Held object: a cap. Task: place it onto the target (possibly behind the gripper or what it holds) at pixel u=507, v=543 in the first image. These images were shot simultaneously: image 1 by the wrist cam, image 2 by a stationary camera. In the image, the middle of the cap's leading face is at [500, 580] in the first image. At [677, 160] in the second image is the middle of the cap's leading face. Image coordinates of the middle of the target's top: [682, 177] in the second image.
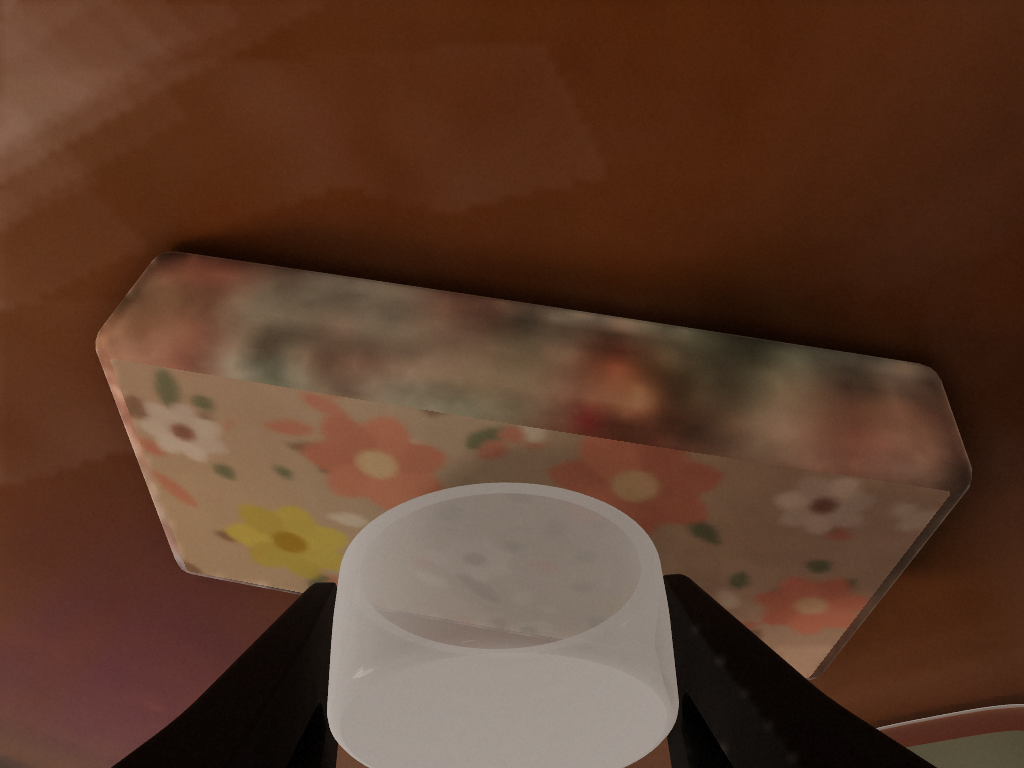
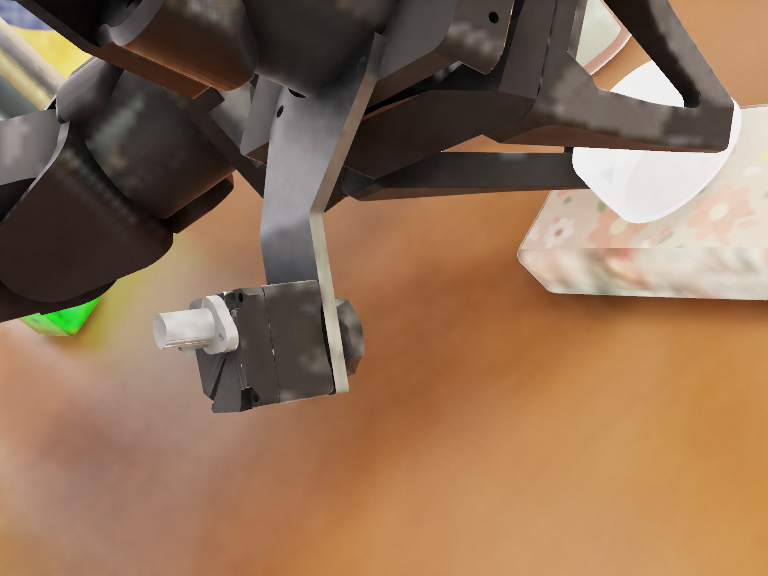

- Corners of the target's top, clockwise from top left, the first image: [94, 351], [973, 484], [817, 686], [184, 584]
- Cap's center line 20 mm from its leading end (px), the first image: [504, 724]
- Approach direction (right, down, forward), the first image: [0.13, -0.70, 0.71]
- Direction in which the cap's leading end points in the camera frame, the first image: [-0.03, -0.70, 0.72]
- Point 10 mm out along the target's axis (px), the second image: [663, 154]
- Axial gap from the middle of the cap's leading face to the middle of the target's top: 5 mm
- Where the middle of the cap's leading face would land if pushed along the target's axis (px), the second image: [686, 170]
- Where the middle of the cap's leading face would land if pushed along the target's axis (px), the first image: [505, 552]
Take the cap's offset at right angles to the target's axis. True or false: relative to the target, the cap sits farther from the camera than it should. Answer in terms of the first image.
True
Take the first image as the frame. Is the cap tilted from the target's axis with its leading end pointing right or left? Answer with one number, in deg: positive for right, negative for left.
-9
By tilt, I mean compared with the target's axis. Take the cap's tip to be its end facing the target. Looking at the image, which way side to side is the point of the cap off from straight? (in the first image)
Left
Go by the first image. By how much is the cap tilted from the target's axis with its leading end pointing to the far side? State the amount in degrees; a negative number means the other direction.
1
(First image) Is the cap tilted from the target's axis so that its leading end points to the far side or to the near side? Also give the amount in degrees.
Far side, 1 degree
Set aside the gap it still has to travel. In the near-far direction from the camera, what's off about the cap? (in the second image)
It's too far from the camera.
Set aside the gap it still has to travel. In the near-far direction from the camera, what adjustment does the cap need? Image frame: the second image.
Move it nearer the camera.
